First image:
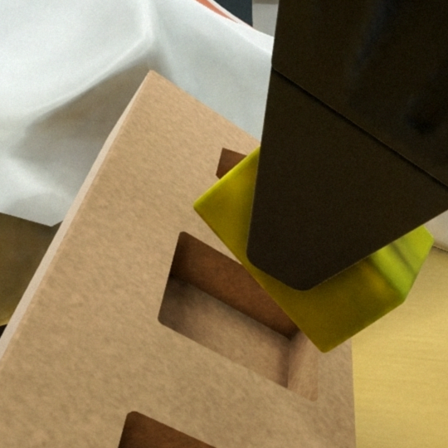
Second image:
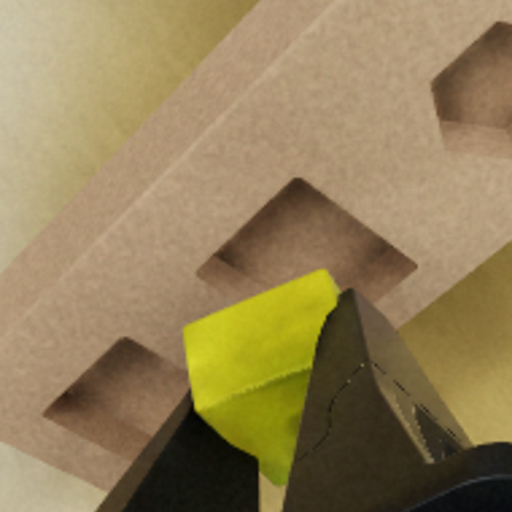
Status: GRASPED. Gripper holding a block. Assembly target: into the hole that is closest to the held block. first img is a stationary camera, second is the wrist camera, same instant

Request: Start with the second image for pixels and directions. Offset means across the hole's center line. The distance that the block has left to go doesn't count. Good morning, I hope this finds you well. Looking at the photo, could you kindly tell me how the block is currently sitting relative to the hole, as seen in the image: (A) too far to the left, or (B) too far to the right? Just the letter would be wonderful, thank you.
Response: A
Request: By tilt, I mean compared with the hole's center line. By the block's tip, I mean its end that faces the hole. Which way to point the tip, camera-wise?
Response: Away from the camera.
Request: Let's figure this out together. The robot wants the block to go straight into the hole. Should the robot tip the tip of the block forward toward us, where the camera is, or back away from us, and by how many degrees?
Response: Back away from us, 9 degrees.
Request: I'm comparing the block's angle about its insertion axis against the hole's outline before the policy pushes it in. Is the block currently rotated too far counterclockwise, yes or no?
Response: No.
